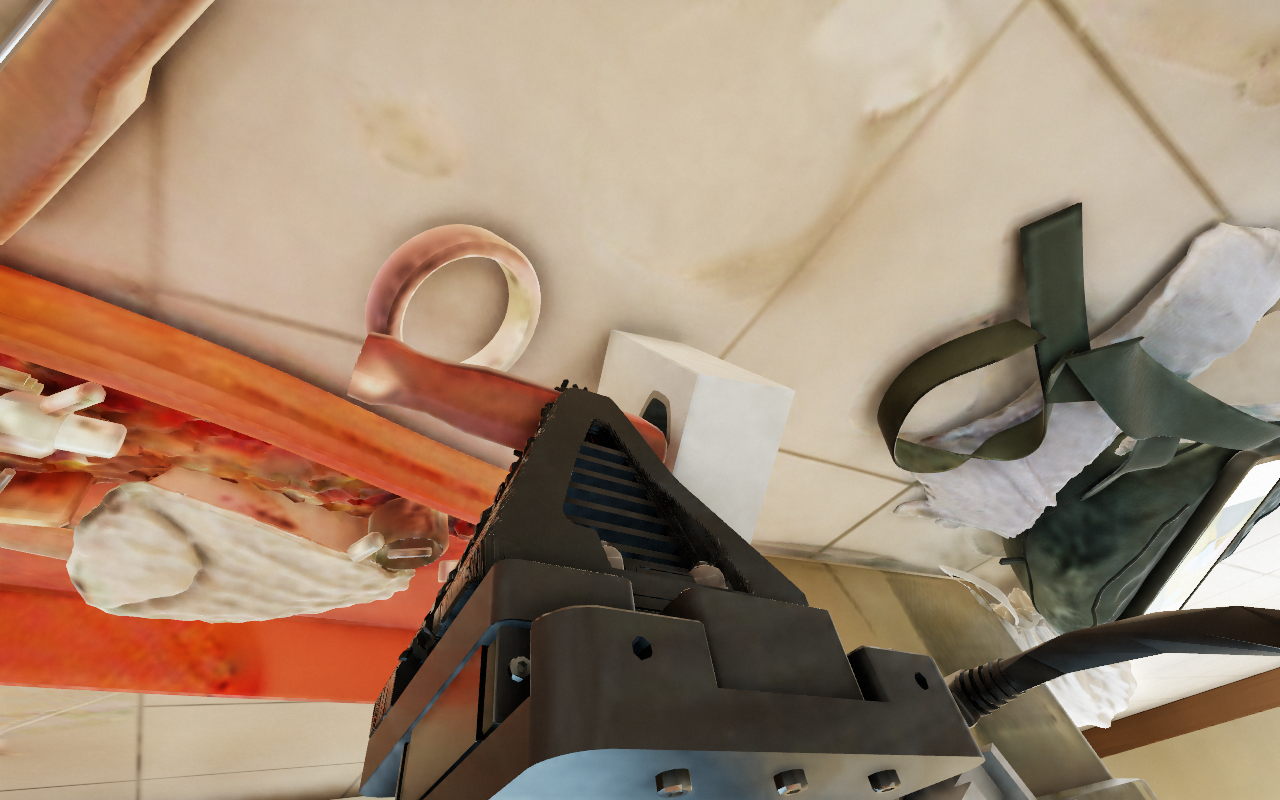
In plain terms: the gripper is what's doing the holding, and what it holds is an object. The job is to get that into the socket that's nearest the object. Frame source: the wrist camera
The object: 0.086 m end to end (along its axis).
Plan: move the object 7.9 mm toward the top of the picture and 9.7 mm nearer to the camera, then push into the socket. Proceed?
Not yet. That move goes the wrong way. Swing the object's rear end 10 degrees toward the bottom of the picture, pivoting on its leading end. Move the object 7.9 mm toward the top of the picture and 9.7 mm further from the camera. Then guide it straight in.
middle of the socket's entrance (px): (652, 430)
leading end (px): (659, 456)
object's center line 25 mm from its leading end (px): (584, 433)
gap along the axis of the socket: 1.3 mm
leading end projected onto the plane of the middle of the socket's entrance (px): (663, 456)
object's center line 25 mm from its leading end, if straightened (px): (580, 448)
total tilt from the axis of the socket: 10 degrees
